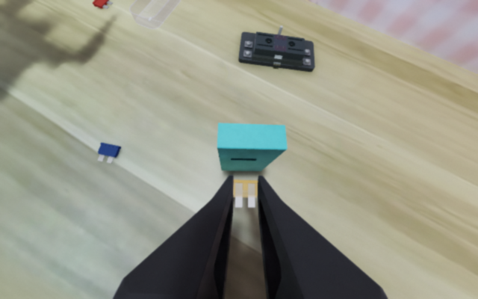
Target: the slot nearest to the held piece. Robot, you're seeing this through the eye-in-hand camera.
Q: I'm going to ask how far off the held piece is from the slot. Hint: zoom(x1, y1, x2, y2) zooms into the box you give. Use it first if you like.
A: zoom(190, 130, 290, 230)
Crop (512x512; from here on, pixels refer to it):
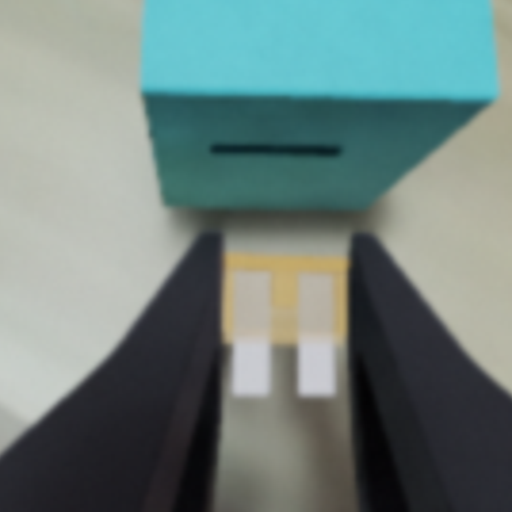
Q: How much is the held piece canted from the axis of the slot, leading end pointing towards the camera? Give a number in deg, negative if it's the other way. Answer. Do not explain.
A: 1
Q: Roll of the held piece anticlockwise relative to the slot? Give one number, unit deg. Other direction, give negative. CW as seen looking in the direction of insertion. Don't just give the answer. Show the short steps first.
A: Across its leading end, its midline runs from (218, 254) to (347, 259)
Matched to the slot, that would run from (217, 255) to (350, 258)
So it's rolled about 9° clockwise
Answer: -9
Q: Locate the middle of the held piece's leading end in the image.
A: (284, 257)
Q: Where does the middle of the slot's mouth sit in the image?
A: (277, 150)
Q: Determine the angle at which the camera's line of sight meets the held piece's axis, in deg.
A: 84 degrees
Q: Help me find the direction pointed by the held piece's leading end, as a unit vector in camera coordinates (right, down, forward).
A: [0.01, -0.96, 0.29]
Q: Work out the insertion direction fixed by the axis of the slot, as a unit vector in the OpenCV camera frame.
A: [0.00, -0.95, 0.30]
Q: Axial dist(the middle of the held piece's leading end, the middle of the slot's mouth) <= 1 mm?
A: no
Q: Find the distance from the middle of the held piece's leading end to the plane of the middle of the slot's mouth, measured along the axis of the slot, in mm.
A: 15.3 mm
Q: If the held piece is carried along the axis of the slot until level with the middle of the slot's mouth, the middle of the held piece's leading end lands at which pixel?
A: (283, 149)
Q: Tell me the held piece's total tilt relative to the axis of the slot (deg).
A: 1 degree
